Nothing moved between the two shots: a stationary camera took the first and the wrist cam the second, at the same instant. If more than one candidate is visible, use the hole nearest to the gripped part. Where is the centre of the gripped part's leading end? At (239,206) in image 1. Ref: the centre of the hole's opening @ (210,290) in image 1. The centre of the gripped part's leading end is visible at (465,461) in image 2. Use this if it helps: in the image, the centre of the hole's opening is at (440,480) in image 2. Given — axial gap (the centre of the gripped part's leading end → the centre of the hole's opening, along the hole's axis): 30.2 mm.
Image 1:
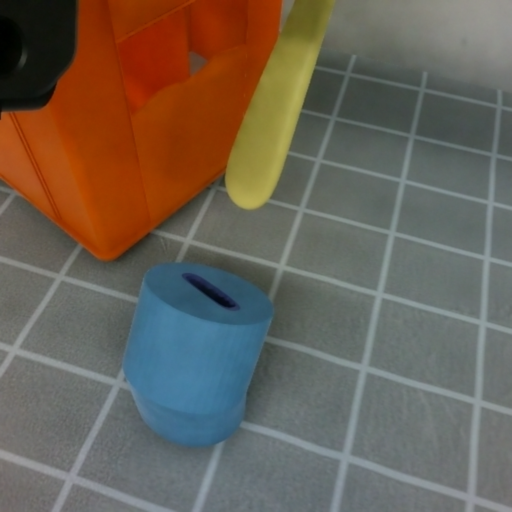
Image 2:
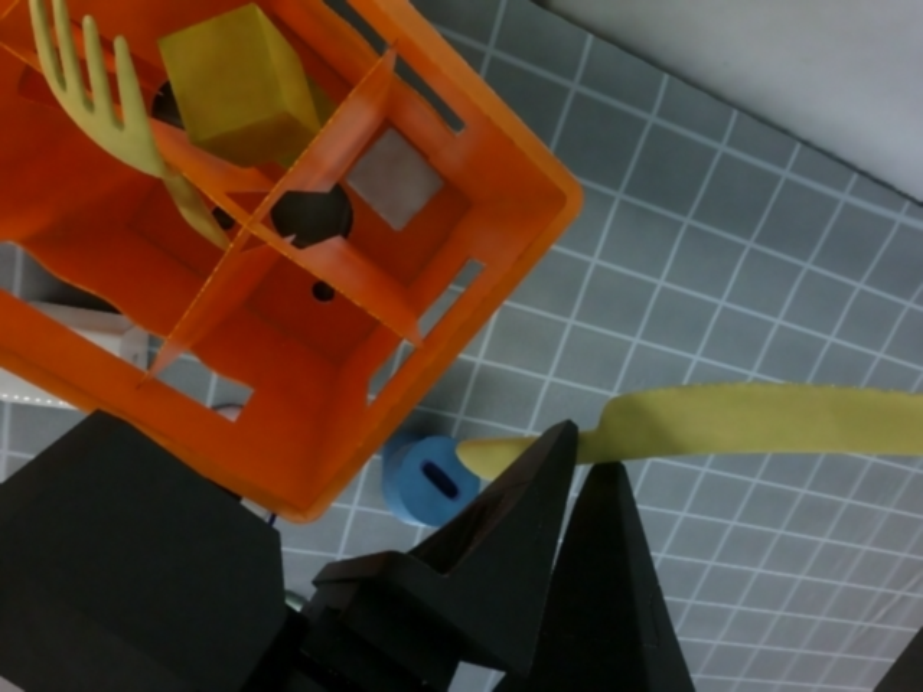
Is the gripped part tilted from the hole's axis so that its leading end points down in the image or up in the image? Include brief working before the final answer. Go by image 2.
Leading end at (465,461)
50 mm back along its center line: (524,454)
If it were straight, that would be at (518,451)
The difference has a component of 3.6 px down in the image
At about 2.73 px/mm, that's 3.6 / 2.73 = 1.3 mm
Its back end leans asin(1.3 / 50) = 1° that way, so its leading end points up in the image
Answer: up
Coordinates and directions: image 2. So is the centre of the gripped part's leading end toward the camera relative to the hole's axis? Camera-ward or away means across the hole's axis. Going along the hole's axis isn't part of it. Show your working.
Image 2: leading end at (465,461), hole at (440,480)
Image 1: leading end at (239,206), hole at (210,290)
Let g be the gap along the axis, d the offset away from image 2's camera, and s the offset downward in image 2
s ≈ -6.7 mm
In image 2 it looks 12.5 mm out along the axis: 0.35 g + 0.93 d + 0.04 s = 12.5
In image 1 it looks 30.5 mm out along the axis: 0.92 g + 0.05 d - 0.39 s = 30.5
Solving: g = 30.2 mm, d = 2.4 mm
Answer: no
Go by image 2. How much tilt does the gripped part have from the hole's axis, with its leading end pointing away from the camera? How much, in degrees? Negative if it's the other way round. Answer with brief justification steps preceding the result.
Leading end at (465,461)
50 mm back along its center line: (524,454)
If it were straight, that would be at (518,451)
The difference has a component of 5.1 px away from the camera
At about 2.28 px/mm, that's 5.1 / 2.28 = 2.2 mm
Its back end leans asin(2.2 / 50) = 3° that way, so its leading end points toward the camera
Answer: -3
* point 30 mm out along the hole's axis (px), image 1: (234,210)
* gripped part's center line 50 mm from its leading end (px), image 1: (292,60)
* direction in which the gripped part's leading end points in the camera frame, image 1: [-0.34, 0.88, 0.33]
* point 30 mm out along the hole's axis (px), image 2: (463,477)
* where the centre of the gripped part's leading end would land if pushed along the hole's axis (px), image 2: (442,466)
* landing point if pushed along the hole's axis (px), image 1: (216,284)
